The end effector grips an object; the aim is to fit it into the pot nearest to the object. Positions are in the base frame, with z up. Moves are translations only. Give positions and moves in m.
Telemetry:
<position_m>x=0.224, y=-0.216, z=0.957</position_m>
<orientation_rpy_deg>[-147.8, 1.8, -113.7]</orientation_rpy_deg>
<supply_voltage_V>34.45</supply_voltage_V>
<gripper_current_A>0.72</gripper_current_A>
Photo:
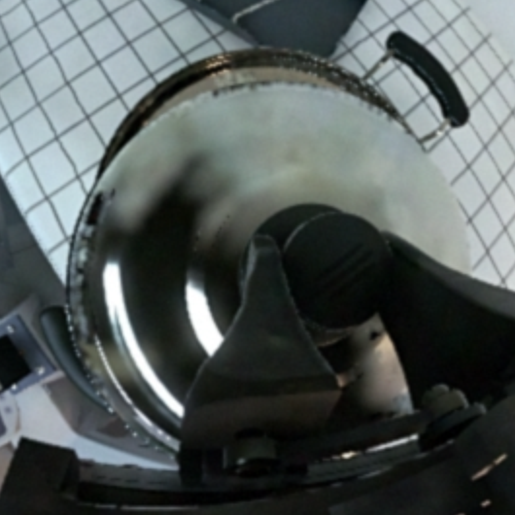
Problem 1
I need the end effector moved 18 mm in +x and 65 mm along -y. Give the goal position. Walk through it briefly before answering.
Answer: Now at x=0.224, y=-0.216, z=0.957
Move by x=0.018, y=-0.065, z=0.000
x: 0.224 + 0.018 = 0.242
y: -0.216 - 0.065 = -0.281
z: 0.957 + 0.000 = 0.957
Answer: x=0.242, y=-0.281, z=0.957
